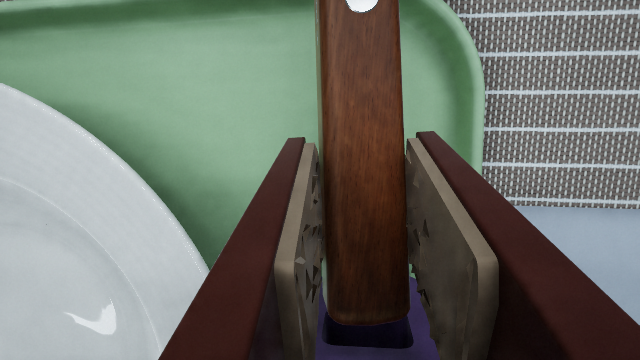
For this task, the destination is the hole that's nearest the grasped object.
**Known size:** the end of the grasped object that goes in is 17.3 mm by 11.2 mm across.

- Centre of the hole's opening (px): (366, 326)
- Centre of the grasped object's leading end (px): (366, 316)
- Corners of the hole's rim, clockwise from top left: (326, 307), (408, 310), (414, 349), (317, 344)
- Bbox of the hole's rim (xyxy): [317, 307, 414, 349]
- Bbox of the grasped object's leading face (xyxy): [331, 303, 404, 331]
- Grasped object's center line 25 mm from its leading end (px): (362, 201)
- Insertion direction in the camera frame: [0.05, 0.98, 0.17]
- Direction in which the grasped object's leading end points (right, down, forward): [0.05, 0.99, 0.14]
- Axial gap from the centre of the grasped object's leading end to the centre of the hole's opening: 12.2 mm

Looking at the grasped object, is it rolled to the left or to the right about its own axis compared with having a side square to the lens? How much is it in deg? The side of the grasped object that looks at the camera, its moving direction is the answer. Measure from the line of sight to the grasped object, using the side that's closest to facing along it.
10° right

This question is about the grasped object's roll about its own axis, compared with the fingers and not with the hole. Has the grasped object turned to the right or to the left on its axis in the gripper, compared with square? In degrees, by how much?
8° right

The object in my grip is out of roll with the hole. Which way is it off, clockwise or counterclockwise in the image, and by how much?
Counterclockwise, by 13°.

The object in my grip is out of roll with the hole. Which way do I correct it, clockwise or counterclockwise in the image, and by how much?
Clockwise, by 13°.

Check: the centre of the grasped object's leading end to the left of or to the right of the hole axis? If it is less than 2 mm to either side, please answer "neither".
neither

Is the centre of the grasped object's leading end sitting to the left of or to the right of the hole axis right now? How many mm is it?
0.0 mm

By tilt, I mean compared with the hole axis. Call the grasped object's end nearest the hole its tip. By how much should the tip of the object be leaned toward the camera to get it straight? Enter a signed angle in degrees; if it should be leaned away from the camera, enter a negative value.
-2°

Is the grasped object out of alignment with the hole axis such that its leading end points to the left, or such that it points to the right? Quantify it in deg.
0°

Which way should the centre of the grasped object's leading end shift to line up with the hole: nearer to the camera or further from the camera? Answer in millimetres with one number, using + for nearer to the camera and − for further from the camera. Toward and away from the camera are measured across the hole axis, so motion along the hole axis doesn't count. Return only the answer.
-15.7
